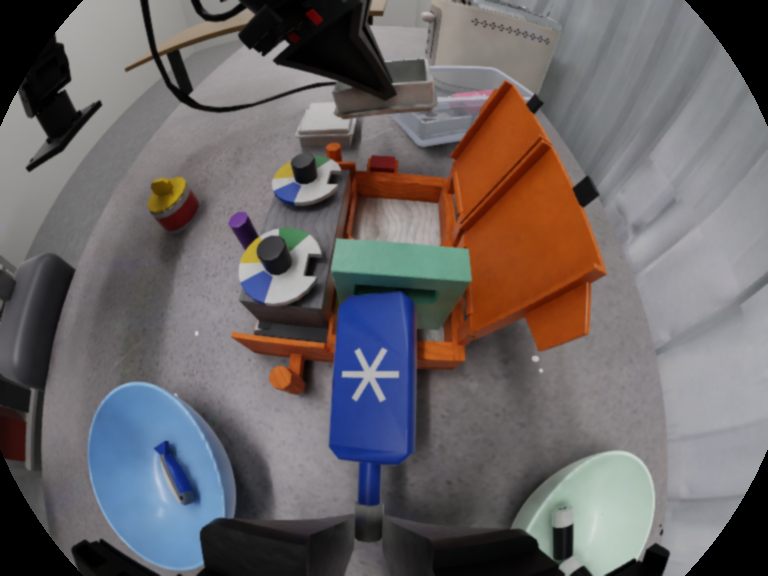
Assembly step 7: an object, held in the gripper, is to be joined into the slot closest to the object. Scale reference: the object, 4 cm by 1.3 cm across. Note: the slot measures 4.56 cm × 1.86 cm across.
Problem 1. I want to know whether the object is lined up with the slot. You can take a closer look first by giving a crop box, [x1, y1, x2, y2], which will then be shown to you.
[220, 196, 600, 576]
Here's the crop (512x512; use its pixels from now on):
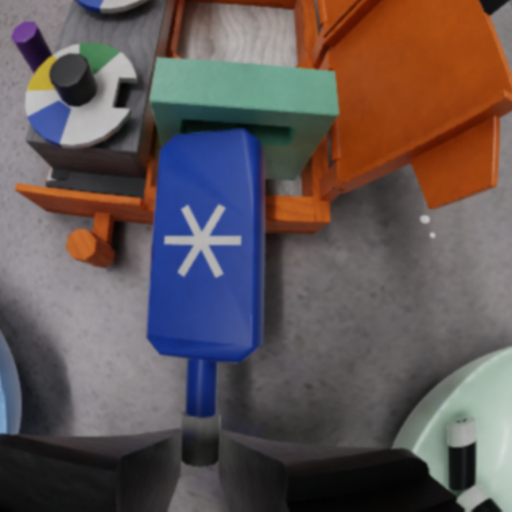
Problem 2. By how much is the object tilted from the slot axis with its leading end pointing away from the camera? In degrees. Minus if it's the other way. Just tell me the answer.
-1
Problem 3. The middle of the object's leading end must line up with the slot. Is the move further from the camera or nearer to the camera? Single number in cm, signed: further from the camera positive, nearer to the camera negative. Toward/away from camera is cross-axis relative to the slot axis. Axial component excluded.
-0.05
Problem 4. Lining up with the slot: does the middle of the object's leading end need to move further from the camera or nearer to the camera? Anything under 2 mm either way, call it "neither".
neither
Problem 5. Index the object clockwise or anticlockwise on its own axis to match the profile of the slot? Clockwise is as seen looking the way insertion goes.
Clockwise
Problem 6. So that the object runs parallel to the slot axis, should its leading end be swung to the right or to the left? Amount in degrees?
Right, 2°
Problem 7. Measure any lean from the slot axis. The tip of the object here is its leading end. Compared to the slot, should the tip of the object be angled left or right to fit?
Right.
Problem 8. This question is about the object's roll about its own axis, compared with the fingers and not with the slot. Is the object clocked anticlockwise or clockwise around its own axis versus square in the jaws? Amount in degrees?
Anticlockwise, 19°
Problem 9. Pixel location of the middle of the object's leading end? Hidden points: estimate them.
[212, 135]
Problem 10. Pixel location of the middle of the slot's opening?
[236, 133]
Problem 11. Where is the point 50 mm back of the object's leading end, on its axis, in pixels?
[206, 264]
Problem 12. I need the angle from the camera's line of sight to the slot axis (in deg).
65°
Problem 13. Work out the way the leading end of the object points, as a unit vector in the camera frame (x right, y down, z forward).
[0.03, -0.91, 0.42]
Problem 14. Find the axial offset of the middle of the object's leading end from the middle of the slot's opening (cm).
0.13 cm
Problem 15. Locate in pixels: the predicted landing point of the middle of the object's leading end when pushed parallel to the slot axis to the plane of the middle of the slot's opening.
[212, 132]
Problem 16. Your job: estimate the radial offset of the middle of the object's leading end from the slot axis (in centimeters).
0.95 cm
